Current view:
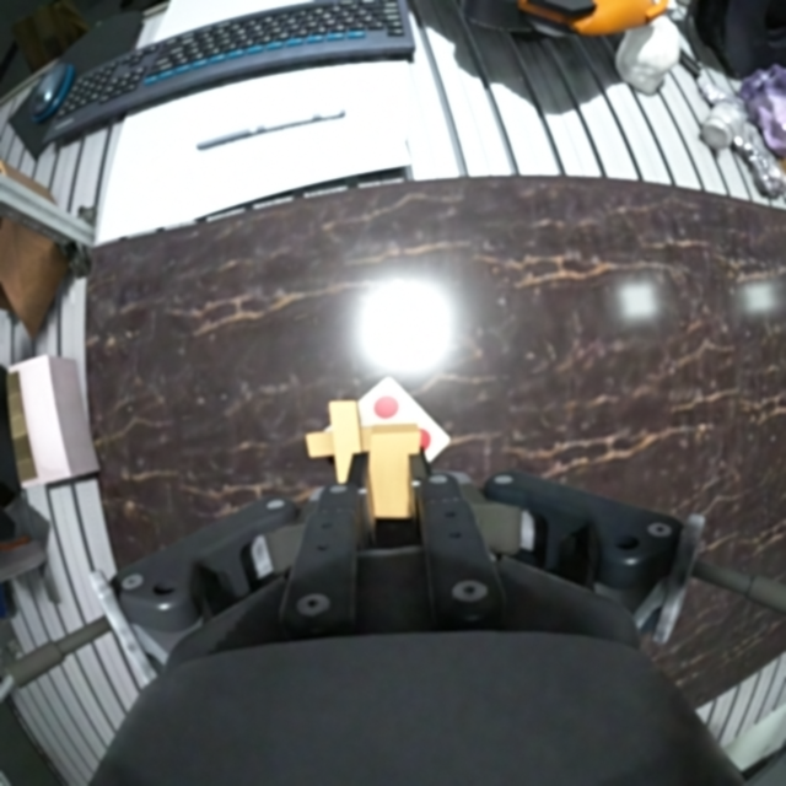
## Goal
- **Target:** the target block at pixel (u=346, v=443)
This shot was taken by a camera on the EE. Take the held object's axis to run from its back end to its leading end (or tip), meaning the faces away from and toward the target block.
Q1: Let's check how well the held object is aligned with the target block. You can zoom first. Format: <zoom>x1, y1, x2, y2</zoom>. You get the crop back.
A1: <zoom>240, 340, 470, 570</zoom>
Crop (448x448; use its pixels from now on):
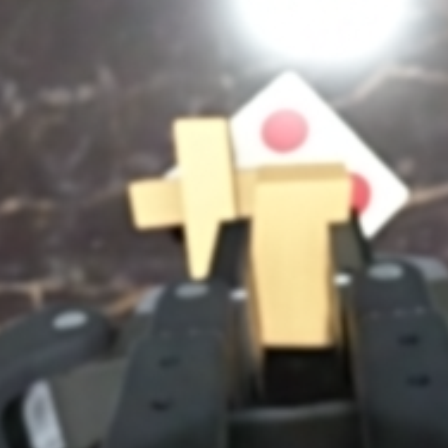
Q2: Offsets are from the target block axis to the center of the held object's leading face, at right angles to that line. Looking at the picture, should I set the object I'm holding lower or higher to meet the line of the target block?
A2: higher
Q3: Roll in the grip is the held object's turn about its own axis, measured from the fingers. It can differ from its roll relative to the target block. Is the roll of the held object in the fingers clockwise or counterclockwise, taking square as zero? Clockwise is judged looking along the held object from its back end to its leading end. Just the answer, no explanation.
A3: Clockwise
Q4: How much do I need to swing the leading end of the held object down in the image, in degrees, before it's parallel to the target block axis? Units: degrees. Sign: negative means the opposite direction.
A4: 14
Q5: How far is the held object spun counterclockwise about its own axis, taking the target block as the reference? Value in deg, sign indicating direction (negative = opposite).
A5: -10
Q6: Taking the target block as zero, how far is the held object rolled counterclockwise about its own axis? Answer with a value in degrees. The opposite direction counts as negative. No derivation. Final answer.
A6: -10
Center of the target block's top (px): (208, 201)
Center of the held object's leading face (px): (297, 238)
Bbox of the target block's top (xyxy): [174, 116, 243, 284]
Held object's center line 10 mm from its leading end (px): (297, 257)
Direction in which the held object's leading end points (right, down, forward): [0.00, -0.22, 0.98]
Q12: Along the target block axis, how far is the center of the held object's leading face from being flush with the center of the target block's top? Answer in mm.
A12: Hard to tell when looking along the axis: roughly 15 to 36 mm. A look from the side would help.
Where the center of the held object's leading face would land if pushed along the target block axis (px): (298, 219)
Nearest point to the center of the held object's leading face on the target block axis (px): (190, 217)
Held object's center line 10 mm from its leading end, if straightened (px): (296, 245)
